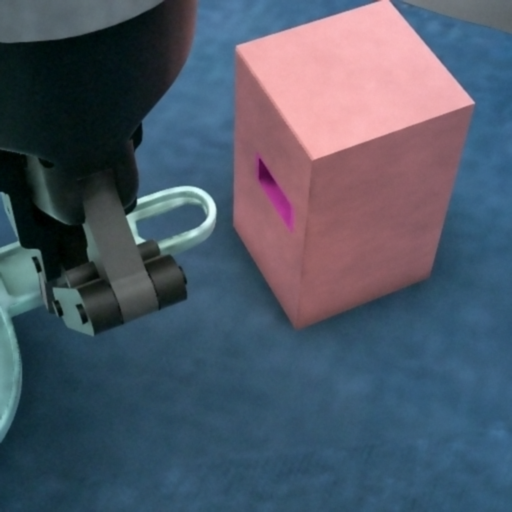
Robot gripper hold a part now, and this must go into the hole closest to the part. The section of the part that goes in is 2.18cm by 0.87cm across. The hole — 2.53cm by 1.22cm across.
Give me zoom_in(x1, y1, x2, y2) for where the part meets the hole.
zoom_in(70, 80, 330, 340)
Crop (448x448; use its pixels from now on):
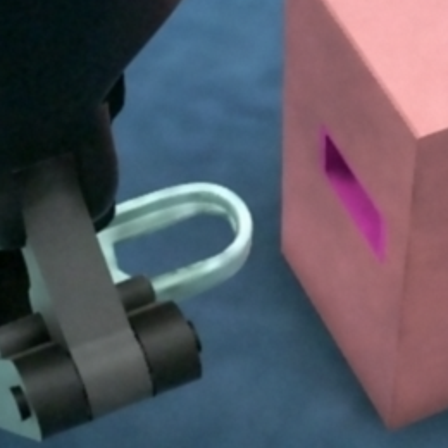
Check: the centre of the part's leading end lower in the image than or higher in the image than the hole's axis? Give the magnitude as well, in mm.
Higher, 2.8 mm
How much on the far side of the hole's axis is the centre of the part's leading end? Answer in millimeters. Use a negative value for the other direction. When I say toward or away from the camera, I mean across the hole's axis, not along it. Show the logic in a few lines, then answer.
Leading end at (247,216), hole at (352,193)
Gap along the axis ≈ 21.0 mm
Pushed straight in, it lands at (339,183)
Its miss has a component of 8.2 px further from the camera
Scale that way ≈ 1.52 px/mm
Offset = 8.2 / 1.52 = 5.4 mm
Final answer: +5.4
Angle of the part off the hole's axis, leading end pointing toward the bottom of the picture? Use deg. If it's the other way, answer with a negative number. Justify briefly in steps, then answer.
Leading end at (247,216)
20 mm back along its center line: (157,250)
If it were straight, that would be at (156,248)
The difference has a component of 2.1 px toward the bottom of the picture
At about 4.98 px/mm, that's 2.1 / 4.98 = 0.4 mm
Its back end leans asin(0.4 / 20) = 1° that way, so its leading end points toward the top of the picture
Final answer: -1
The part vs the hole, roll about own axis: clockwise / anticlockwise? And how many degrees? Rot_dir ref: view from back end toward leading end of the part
Clockwise, 12°
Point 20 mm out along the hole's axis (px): (263,225)
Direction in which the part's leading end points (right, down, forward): [0.89, -0.36, 0.27]
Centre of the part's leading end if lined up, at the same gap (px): (258,227)
